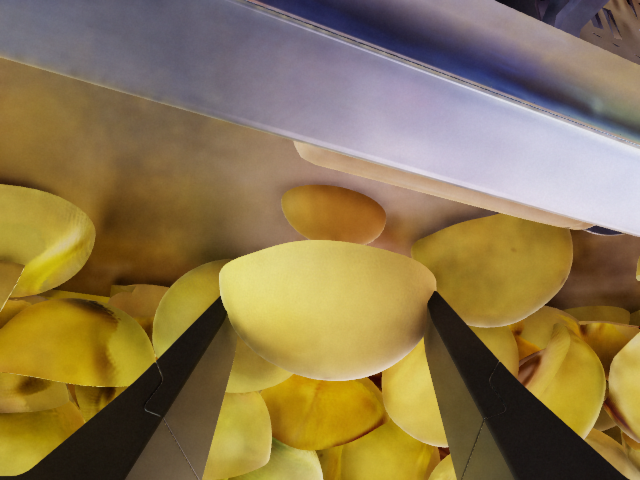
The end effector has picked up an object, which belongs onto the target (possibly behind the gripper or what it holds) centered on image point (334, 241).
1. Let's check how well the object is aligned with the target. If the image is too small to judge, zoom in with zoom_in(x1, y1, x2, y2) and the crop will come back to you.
zoom_in(140, 110, 500, 470)
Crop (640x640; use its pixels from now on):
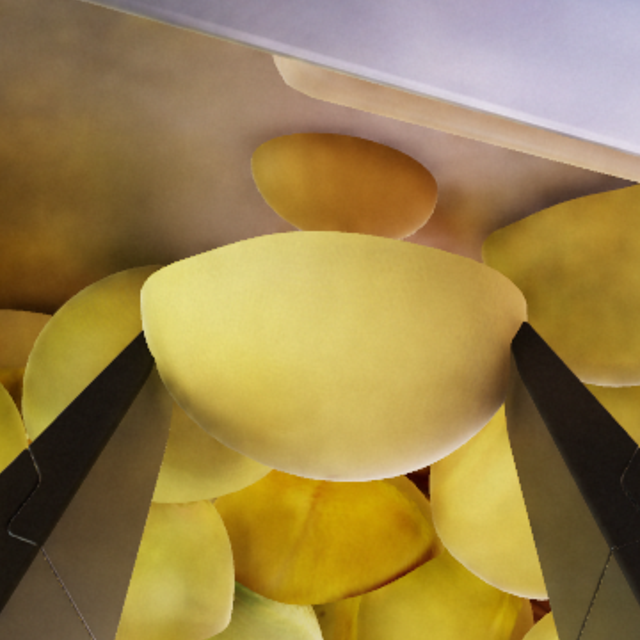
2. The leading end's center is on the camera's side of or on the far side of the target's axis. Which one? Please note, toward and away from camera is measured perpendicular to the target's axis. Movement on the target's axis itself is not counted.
camera's side
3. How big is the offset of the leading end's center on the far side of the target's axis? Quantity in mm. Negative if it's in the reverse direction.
-8
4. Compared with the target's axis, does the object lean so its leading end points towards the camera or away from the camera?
towards
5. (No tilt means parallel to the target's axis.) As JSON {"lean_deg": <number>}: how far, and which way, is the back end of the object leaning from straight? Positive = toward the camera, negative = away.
{"lean_deg": -2}
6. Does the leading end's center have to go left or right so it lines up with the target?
right
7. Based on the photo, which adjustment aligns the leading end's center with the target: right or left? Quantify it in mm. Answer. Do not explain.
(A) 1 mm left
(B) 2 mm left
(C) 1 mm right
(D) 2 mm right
D
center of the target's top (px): (345, 233)
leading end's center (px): (337, 311)
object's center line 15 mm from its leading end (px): (339, 392)
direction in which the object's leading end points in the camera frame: [-0.01, -0.89, 0.45]
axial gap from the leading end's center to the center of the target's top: 20 mm
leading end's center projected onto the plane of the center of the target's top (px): (336, 213)
